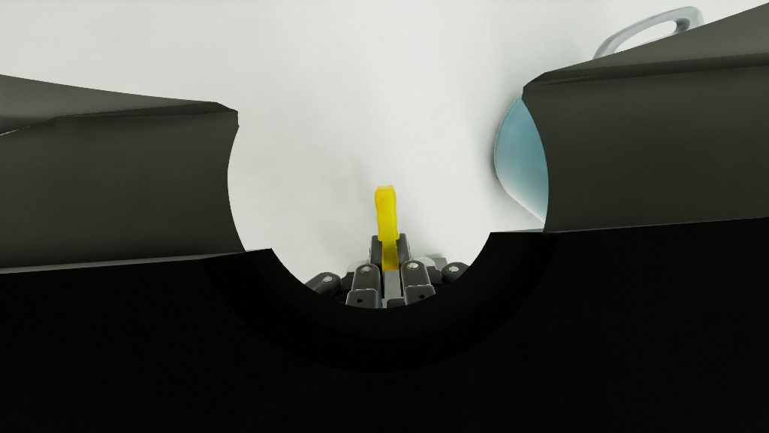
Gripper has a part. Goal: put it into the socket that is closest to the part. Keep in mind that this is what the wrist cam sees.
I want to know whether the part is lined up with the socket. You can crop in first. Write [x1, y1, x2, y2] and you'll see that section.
[320, 200, 480, 360]
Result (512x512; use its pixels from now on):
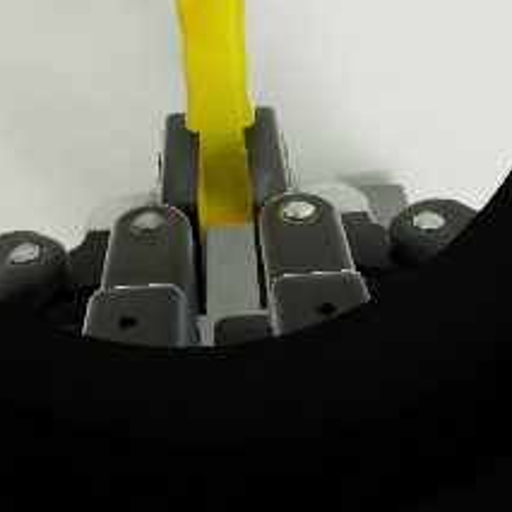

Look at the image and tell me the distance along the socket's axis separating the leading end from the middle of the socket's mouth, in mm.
35 mm

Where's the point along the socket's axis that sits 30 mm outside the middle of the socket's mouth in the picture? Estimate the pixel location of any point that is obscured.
[241, 222]

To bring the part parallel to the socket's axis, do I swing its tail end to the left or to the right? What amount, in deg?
0 degrees

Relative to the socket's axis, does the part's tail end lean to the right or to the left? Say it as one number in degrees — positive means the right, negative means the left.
0

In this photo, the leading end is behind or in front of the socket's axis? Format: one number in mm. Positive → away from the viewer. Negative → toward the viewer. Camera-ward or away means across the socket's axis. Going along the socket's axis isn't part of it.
-4

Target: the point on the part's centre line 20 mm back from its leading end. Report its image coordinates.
[221, 125]

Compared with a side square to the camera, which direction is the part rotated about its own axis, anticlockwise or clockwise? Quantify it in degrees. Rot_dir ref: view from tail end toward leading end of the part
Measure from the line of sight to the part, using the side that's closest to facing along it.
Clockwise, 4 degrees

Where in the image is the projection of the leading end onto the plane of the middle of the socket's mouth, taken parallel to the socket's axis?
[240, 351]

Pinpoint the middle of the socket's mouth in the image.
[250, 339]

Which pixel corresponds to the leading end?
[228, 214]
